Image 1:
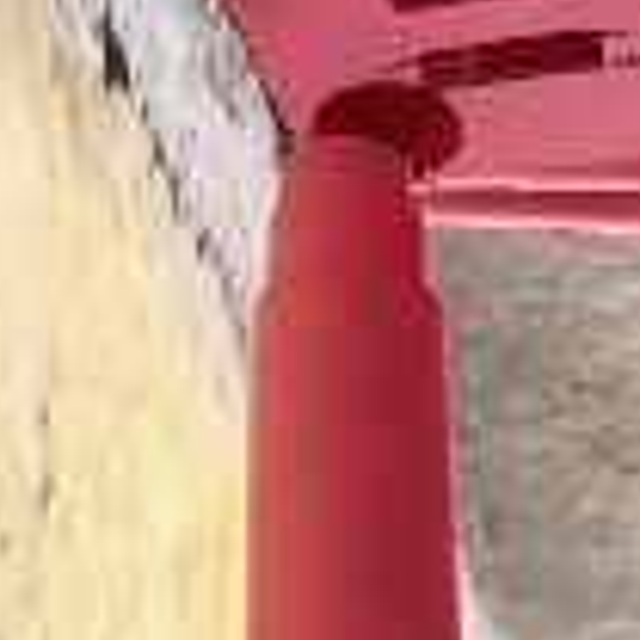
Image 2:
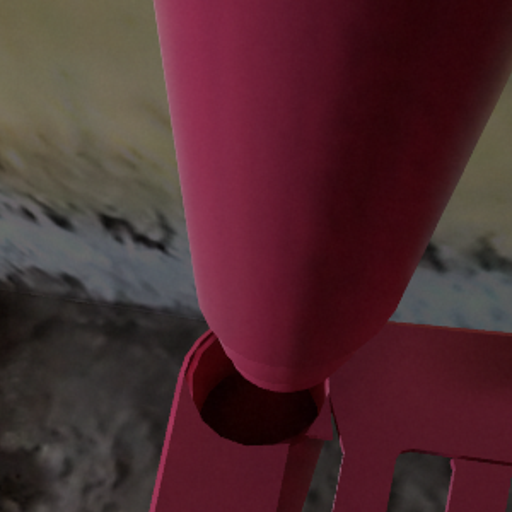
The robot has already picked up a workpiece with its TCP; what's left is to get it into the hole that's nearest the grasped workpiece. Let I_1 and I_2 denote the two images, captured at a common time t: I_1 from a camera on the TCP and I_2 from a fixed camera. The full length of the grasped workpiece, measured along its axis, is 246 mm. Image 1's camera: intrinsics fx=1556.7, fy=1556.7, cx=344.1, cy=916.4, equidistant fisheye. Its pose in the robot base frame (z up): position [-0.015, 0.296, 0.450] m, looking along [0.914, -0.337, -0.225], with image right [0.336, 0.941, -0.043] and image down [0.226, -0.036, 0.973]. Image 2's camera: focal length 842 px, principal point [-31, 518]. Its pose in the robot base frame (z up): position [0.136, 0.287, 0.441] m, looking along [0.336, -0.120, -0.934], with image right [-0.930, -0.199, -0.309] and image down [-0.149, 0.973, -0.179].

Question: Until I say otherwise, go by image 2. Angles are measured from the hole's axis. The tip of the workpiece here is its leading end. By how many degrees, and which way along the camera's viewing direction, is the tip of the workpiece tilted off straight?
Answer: 3.8° away from the camera
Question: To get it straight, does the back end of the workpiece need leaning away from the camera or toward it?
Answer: Away from the camera
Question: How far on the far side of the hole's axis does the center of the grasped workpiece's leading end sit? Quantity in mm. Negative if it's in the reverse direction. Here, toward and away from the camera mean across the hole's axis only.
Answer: 4
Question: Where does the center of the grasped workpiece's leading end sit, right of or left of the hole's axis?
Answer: Right
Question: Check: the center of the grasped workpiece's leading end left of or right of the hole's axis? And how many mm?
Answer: 4 mm right
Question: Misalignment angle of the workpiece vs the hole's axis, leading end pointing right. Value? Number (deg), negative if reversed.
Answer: -0.4
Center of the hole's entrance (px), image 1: [386, 131]
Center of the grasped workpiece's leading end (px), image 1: [344, 179]
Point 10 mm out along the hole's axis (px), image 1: [384, 185]
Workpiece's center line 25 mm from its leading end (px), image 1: [347, 324]
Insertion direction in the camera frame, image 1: [0.04, -0.97, 0.22]
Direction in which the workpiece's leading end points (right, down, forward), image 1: [-0.01, -0.97, 0.26]
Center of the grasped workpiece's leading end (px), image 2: [288, 334]
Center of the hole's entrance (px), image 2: [258, 383]
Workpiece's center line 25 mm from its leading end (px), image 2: [297, 270]
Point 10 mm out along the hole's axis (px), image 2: [259, 362]
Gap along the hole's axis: 11 mm
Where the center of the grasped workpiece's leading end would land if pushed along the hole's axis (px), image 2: [285, 359]
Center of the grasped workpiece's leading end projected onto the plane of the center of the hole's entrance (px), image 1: [347, 122]
